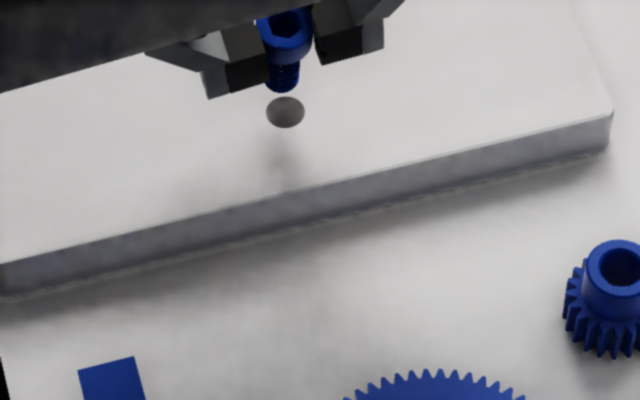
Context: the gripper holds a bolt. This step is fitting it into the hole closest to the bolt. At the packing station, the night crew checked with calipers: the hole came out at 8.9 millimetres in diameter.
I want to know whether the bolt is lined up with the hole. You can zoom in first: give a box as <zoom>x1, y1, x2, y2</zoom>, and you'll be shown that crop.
<zoom>200, 0, 390, 190</zoom>
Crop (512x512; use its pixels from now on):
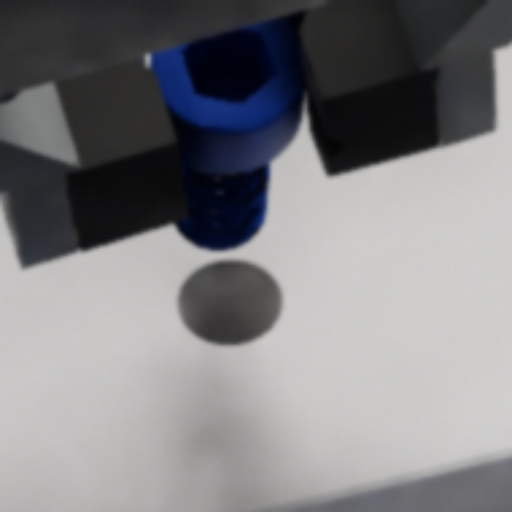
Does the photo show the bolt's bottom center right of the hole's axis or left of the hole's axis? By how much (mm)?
Left, 1 mm
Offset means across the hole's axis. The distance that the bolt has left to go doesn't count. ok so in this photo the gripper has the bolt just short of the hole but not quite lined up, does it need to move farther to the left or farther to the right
farther to the right
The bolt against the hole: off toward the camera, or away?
away
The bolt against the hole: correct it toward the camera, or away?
toward the camera
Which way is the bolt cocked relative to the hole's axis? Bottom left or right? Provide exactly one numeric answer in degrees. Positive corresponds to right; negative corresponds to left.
-2.7
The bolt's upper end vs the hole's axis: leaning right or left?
Right
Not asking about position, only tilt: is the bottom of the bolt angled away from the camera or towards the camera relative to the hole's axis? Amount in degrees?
Away, 11.7°
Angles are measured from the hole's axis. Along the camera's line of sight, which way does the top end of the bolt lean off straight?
Toward the camera
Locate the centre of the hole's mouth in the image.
[229, 302]
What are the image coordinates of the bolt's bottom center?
[218, 210]
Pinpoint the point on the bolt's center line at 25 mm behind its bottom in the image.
[227, 79]
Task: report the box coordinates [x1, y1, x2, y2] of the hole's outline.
[178, 260, 281, 343]
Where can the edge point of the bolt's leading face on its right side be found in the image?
[267, 209]
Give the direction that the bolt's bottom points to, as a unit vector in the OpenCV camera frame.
[-0.05, 0.37, 0.93]
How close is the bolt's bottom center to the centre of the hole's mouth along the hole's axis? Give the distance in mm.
11 mm
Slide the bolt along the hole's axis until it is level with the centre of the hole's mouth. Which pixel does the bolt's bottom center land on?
[222, 288]
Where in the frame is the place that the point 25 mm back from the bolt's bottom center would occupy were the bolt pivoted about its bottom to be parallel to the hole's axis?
[210, 27]
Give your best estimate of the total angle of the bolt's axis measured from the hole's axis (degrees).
12.0°
